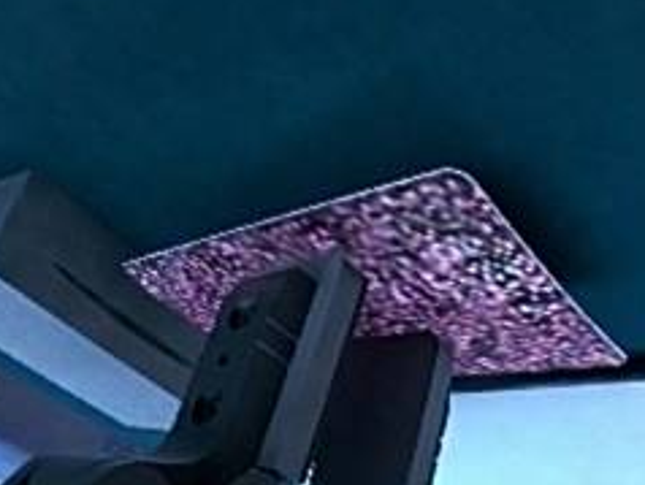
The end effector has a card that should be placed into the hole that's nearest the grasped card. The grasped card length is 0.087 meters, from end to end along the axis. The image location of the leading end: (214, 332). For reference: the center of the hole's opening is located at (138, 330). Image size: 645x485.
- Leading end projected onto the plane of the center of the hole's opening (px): (162, 333)
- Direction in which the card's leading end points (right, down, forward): [-0.66, 0.10, 0.74]
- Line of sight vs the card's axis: 36°
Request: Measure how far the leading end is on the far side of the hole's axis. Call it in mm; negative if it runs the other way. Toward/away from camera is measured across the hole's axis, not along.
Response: 7.9
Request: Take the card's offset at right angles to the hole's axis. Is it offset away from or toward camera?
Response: Away
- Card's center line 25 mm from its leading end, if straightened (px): (301, 329)
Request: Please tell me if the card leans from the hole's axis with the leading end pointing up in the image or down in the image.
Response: Down
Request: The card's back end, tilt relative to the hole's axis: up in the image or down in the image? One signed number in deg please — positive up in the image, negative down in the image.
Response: 3
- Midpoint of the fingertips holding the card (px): (350, 340)
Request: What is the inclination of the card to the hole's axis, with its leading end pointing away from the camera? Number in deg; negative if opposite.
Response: 11
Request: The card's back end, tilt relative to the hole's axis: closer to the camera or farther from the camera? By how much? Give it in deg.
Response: 11° closer
